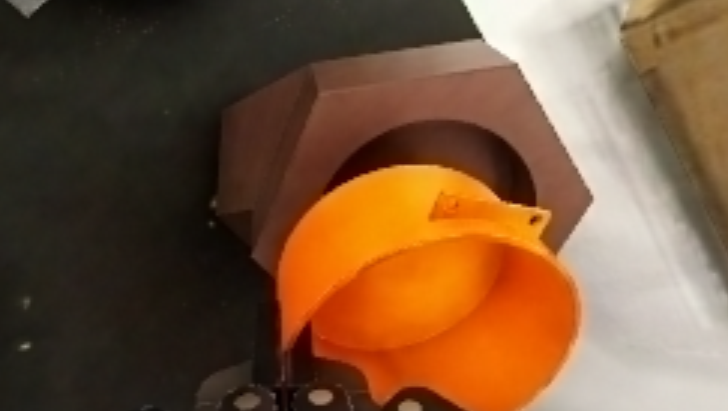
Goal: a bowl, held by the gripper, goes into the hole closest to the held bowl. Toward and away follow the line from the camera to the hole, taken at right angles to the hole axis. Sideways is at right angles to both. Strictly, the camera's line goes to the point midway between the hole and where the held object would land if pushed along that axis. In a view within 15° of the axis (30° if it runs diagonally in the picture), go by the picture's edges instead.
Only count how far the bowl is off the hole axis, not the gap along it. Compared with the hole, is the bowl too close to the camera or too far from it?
Too close
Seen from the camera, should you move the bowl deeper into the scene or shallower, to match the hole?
Deeper
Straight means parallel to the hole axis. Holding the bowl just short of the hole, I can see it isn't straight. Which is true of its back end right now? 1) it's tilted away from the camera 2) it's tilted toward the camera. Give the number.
1
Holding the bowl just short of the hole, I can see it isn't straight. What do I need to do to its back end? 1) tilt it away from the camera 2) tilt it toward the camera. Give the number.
2
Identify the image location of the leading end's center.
(396, 264)
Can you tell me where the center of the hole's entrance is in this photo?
(427, 228)
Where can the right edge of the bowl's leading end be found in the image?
(502, 218)
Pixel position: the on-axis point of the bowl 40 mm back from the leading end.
(432, 354)
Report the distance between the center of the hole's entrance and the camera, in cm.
21.7 cm
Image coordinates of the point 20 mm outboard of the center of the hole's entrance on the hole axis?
(441, 256)
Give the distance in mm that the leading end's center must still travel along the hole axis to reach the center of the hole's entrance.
26.6 mm
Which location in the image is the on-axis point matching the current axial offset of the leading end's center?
(447, 267)
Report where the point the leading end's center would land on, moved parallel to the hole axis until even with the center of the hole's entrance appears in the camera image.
(381, 224)
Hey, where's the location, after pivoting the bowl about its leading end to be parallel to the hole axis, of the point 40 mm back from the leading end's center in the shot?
(425, 347)
